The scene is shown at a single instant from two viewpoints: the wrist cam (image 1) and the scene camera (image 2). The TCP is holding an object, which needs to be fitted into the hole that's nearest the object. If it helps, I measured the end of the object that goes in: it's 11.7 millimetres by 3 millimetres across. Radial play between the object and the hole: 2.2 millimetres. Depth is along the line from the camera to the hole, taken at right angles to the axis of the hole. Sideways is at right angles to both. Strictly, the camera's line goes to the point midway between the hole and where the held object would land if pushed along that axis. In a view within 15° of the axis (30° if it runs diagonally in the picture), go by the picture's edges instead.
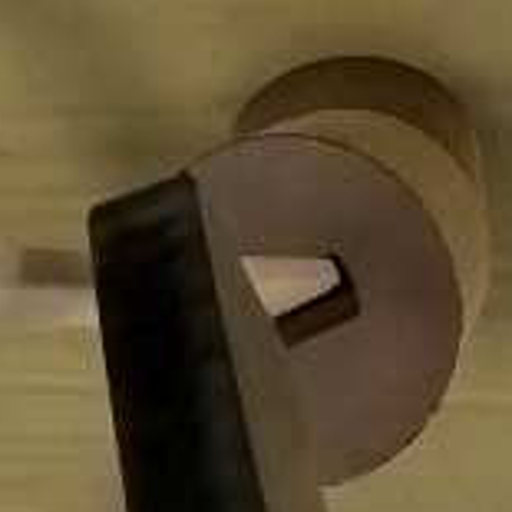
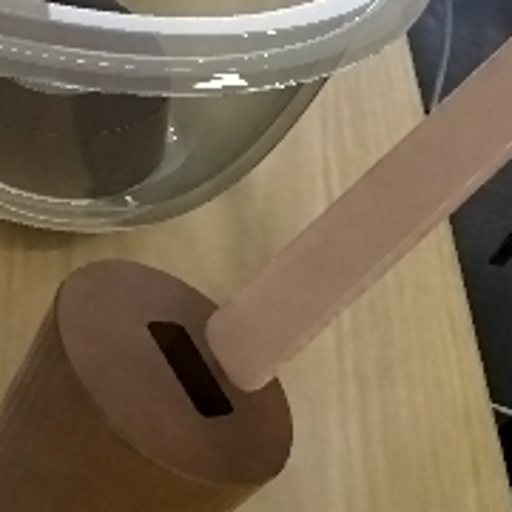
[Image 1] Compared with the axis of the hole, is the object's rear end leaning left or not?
Yes

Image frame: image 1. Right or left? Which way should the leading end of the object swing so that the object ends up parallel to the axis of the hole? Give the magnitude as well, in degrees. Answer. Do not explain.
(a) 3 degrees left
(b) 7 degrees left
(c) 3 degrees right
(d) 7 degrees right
a

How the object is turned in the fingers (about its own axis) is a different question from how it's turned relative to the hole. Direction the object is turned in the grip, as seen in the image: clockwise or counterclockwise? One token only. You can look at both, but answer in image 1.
counterclockwise

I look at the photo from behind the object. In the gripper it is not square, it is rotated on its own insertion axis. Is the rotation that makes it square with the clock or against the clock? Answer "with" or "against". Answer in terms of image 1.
with

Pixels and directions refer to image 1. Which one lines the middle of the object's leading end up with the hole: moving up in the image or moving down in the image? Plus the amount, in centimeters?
0.26 cm down

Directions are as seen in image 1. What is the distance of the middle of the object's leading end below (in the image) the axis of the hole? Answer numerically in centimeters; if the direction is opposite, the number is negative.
-0.26

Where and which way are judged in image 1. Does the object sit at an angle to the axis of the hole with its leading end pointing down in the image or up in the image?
Down

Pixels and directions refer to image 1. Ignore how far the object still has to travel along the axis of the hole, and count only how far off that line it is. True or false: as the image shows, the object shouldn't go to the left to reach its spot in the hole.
False

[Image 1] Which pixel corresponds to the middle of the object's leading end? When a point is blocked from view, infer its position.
(293, 292)

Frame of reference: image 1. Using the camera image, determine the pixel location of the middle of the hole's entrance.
(286, 310)

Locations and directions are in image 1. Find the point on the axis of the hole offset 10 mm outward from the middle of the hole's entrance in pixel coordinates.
(269, 327)

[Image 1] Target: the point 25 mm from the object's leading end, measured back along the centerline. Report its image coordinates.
(234, 291)

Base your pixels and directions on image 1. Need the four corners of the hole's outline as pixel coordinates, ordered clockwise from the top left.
(208, 308), (337, 250), (365, 313), (235, 371)

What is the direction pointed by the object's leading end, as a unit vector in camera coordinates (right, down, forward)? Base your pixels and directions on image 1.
[0.24, 0.25, 0.94]

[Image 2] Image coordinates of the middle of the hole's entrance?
(191, 368)

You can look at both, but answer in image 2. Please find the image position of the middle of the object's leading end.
(223, 364)

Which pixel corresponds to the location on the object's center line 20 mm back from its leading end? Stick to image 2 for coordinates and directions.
(337, 259)

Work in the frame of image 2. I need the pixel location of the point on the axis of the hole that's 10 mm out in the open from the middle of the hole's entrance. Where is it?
(232, 318)

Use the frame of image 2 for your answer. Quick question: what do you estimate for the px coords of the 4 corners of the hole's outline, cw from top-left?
(143, 321), (181, 322), (236, 413), (201, 418)

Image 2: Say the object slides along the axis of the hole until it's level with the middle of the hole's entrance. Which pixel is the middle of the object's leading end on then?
(208, 381)

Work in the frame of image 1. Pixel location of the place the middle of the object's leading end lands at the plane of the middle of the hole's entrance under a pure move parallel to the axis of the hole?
(299, 287)
